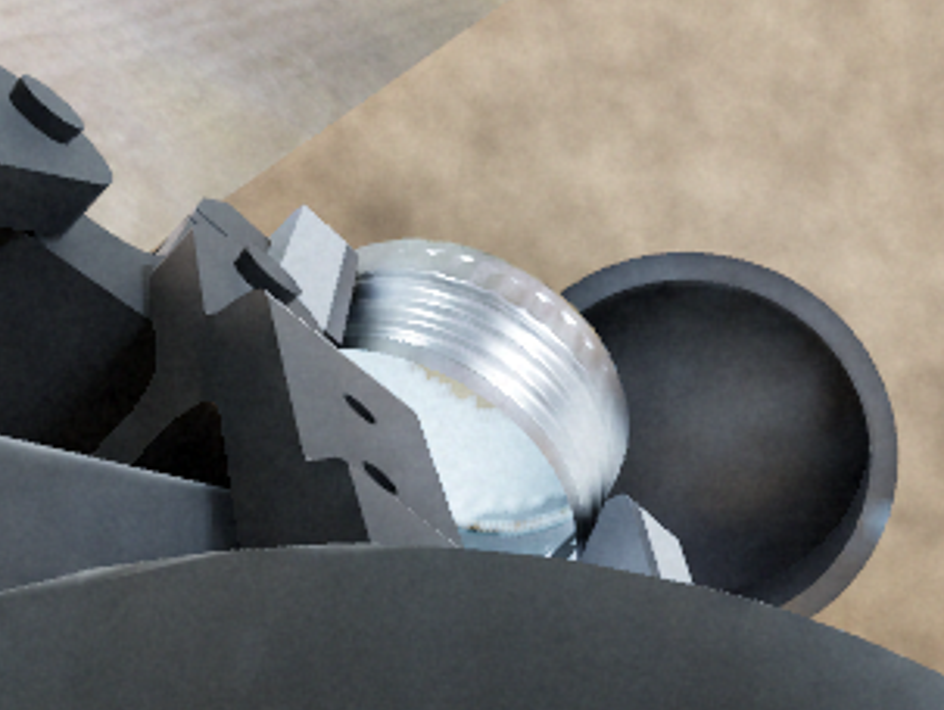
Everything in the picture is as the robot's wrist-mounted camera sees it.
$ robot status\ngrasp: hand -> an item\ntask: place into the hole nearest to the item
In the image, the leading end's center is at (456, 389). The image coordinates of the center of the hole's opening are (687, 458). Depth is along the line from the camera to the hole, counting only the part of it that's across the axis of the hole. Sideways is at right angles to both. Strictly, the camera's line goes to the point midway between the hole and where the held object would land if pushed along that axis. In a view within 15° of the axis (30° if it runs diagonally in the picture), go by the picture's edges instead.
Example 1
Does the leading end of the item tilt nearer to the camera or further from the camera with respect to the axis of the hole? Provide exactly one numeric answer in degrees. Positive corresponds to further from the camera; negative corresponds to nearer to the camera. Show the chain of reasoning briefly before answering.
Leading end at (456, 389)
10 mm back along its center line: (421, 452)
If it were straight, that would be at (435, 417)
The difference has a component of 41.0 px further from the camera
At about 10.15 px/mm, that's 41.0 / 10.15 = 4.0 mm
Its back end leans asin(4.0 / 10) = 24° that way, so its leading end points nearer to the camera
Answer: -24
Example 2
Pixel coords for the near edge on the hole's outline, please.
(770, 299)
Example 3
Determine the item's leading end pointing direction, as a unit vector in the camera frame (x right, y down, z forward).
[0.26, -0.63, 0.73]
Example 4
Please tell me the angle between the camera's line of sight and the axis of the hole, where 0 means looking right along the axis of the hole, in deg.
17
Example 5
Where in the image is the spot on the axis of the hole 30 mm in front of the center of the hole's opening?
(659, 557)
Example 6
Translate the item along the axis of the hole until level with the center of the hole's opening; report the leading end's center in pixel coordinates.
(470, 371)
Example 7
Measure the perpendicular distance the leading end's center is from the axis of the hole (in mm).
23.5
